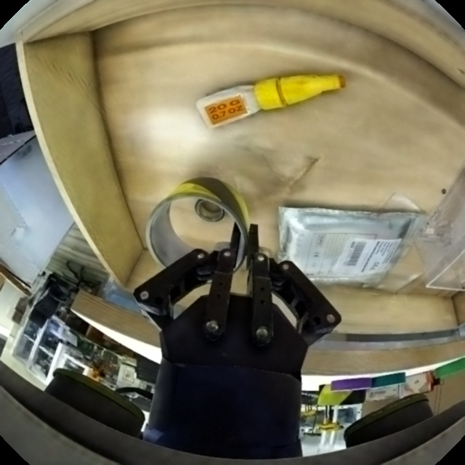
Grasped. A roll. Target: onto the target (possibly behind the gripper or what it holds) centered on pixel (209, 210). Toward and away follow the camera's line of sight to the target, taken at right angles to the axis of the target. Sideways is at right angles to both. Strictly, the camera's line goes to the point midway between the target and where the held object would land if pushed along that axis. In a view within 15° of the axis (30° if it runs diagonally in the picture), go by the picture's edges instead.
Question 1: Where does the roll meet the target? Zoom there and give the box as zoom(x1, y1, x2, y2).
zoom(120, 130, 270, 280)
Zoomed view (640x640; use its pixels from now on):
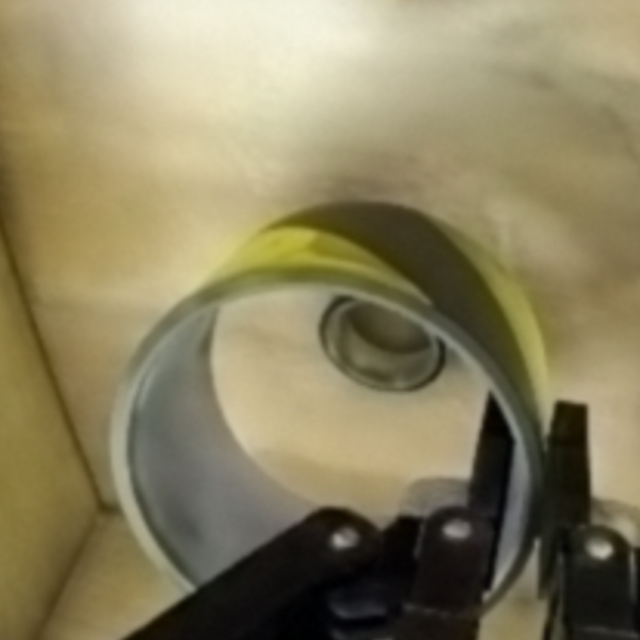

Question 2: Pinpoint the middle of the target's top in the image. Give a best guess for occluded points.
(381, 345)

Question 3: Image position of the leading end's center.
(365, 377)

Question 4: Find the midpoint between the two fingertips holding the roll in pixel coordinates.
(531, 433)

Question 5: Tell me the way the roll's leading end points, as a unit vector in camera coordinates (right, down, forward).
[0.07, -0.46, 0.89]

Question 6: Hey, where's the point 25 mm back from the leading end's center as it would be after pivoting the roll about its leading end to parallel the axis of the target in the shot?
(335, 454)

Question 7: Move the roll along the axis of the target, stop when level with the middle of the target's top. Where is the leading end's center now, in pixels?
(386, 325)

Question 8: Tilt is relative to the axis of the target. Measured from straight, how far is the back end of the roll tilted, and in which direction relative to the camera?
21°, toward the camera

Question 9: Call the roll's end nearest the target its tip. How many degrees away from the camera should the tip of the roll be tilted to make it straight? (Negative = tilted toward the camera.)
-21°

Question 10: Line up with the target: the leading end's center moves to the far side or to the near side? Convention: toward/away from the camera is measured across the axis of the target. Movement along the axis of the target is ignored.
Far side
